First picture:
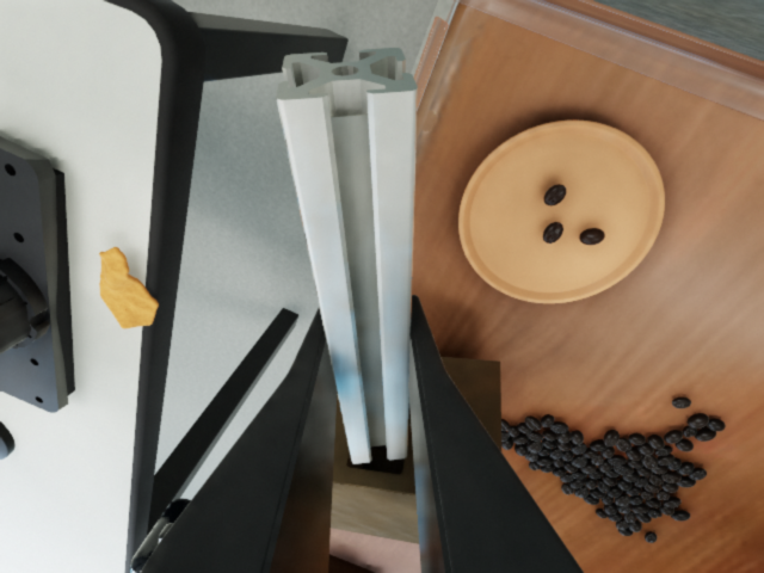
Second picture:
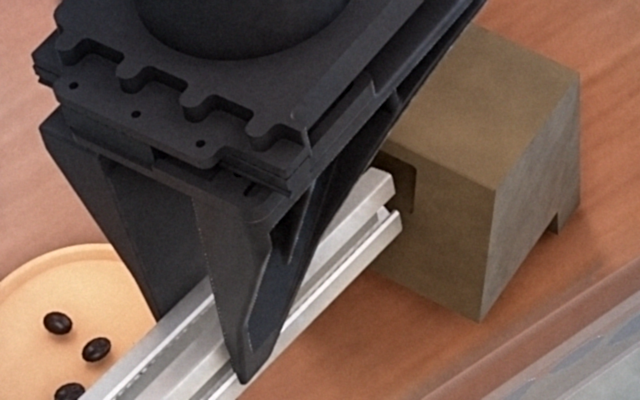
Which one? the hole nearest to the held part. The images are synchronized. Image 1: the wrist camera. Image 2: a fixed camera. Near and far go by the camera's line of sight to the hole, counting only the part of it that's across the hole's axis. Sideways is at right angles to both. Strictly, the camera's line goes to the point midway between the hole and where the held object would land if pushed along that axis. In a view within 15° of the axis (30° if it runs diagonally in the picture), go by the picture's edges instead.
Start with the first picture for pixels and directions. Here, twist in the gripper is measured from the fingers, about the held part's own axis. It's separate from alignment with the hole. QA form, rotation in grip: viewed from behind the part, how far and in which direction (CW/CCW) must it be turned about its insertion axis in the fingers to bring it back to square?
6° CW

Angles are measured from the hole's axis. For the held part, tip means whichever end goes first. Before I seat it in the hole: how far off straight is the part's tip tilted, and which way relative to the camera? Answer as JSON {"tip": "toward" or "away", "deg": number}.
{"tip": "away", "deg": 6}

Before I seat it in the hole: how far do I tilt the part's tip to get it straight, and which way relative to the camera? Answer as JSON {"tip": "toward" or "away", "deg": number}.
{"tip": "toward", "deg": 6}

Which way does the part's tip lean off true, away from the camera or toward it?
Away

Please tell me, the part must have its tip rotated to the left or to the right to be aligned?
To the right.

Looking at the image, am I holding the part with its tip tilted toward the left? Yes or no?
Yes

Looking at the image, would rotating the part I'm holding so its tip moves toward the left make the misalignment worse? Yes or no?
Yes

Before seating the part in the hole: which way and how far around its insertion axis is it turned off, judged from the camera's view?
counterclockwise 17°

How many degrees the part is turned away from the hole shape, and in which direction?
17° counterclockwise

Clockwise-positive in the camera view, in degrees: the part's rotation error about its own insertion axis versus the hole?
-17°
